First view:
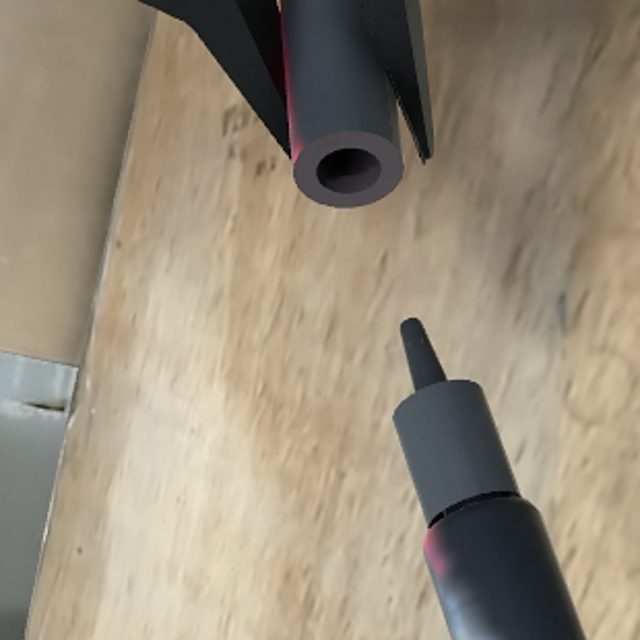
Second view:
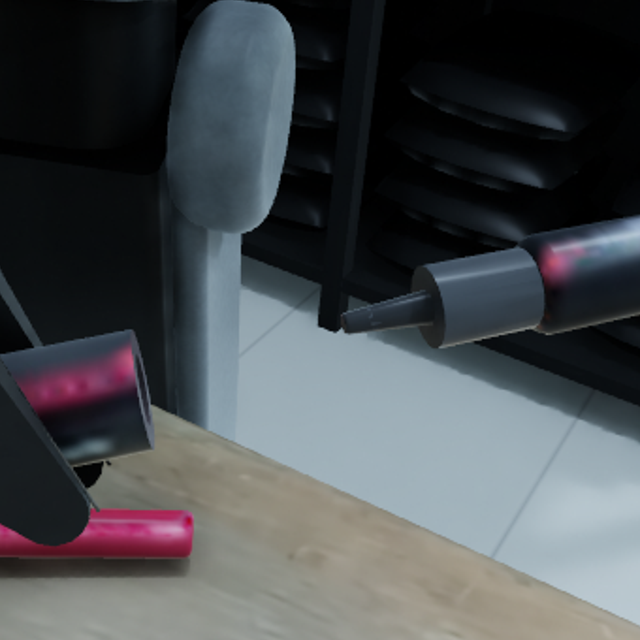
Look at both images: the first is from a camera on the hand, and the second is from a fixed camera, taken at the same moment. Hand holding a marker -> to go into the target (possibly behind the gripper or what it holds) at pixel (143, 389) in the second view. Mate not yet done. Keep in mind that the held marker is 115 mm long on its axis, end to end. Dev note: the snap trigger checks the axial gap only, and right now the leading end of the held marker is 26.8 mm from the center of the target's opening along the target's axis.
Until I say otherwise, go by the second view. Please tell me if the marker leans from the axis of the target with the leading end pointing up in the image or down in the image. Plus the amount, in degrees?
0°
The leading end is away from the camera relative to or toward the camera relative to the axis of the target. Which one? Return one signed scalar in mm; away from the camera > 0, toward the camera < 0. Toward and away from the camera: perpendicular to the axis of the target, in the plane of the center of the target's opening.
6.1
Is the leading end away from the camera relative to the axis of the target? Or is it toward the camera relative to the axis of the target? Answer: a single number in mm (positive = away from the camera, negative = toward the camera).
6.1
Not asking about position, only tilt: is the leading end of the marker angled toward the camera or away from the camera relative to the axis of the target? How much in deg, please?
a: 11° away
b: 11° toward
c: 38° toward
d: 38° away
b
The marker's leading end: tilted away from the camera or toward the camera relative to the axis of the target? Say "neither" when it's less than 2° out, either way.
Toward
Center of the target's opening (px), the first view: [348, 171]
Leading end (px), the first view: [409, 323]
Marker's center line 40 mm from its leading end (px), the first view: [508, 612]
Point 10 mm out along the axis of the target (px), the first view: [354, 233]
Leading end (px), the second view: [343, 324]
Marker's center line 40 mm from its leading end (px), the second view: [600, 272]
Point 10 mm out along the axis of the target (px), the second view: [222, 373]
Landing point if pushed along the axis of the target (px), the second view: [142, 363]
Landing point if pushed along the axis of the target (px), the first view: [389, 148]
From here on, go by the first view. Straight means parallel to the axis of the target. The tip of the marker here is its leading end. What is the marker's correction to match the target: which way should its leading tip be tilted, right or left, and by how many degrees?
Right, 11 degrees
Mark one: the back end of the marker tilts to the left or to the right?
right
